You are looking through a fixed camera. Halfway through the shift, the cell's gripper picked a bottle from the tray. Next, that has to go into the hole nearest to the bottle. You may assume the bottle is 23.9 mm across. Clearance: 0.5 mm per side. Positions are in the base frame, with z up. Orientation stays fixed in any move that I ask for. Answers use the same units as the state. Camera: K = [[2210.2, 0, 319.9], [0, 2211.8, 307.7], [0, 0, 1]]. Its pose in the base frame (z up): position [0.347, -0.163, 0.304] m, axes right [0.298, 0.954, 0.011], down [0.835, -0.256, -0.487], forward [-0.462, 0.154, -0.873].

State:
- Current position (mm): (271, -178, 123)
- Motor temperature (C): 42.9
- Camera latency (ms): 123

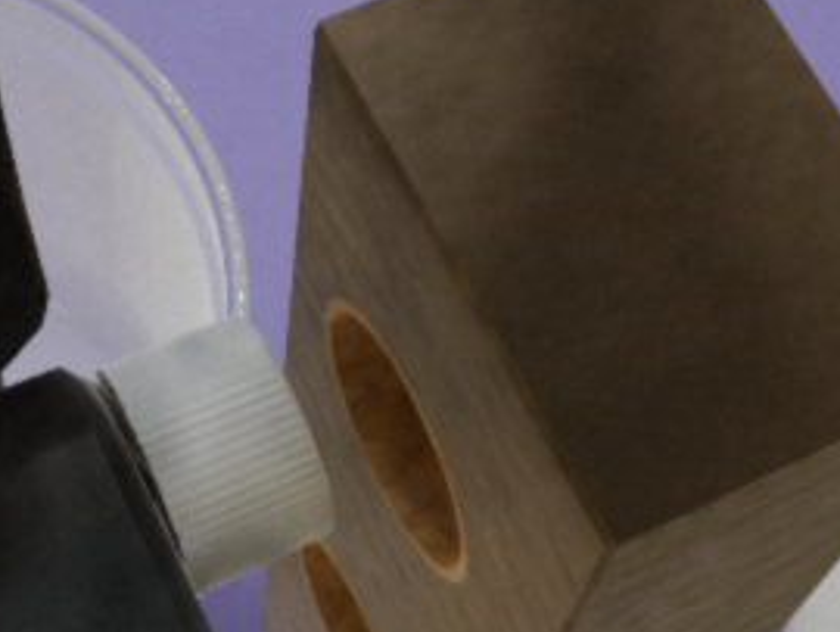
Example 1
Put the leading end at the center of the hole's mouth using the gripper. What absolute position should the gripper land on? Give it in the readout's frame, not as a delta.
(275, -169, 122)
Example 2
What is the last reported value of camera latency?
123 ms
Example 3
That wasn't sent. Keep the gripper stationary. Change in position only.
(0, 0, 0)
